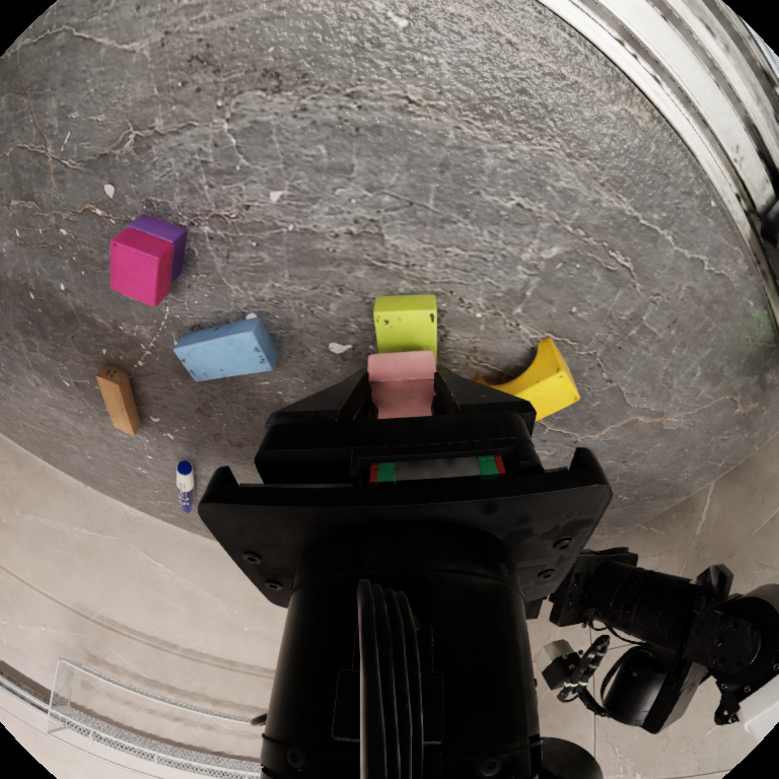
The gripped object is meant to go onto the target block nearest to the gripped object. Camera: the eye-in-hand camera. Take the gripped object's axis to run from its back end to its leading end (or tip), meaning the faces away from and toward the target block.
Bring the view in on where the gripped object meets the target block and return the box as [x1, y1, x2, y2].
[270, 270, 490, 490]
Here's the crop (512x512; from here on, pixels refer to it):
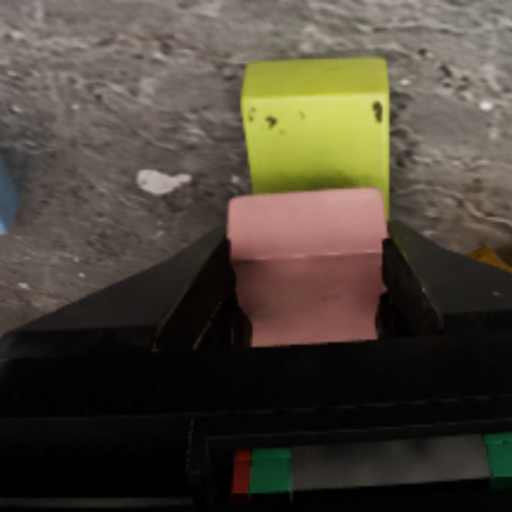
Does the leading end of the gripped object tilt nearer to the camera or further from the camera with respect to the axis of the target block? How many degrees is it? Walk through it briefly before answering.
Leading end at (313, 271)
10 mm back along its center line: (315, 311)
If it were straight, that would be at (312, 305)
The difference has a component of 6.7 px further from the camera
At about 3.11 px/mm, that's 6.7 / 3.11 = 2.2 mm
Its back end leans asin(2.2 / 10) = 13° that way, so its leading end points nearer to the camera
Answer: nearer, 13°
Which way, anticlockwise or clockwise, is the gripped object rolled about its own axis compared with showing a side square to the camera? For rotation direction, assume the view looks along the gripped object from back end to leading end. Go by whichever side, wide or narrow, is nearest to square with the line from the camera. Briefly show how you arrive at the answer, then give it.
Across its leading end, its midline runs from (246, 276) to (380, 267)
Square to the camera, that would run from (246, 275) to (380, 268)
So it's rolled about 2° anticlockwise
Answer: anticlockwise
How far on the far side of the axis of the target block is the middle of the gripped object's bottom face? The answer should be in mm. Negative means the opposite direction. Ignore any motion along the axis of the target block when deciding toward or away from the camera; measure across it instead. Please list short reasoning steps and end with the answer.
Leading end at (313, 271), target block at (322, 210)
Gap along the axis ≈ 10.6 mm
Pushed straight on, it lands at (314, 238)
Its miss has a component of 28.7 px further from the camera
Scale that way ≈ 3.26 px/mm
Offset = 28.7 / 3.26 = 8.8 mm
Answer: 8.8
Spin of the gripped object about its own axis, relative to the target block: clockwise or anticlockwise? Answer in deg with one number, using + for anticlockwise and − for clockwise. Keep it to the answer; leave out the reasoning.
0
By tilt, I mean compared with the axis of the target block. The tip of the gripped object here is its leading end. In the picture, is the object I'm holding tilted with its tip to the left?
Yes
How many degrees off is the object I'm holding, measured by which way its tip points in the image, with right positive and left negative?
-4°
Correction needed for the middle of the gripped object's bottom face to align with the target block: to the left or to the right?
right
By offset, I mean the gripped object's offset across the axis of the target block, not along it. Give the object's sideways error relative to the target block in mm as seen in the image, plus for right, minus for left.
-1.4 mm
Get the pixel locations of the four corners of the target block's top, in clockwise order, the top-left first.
(238, 98), (389, 93), (389, 300), (268, 303)
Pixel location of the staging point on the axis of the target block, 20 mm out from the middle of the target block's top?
(319, 275)
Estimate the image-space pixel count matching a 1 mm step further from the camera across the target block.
3.4
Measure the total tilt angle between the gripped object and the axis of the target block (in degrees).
13°
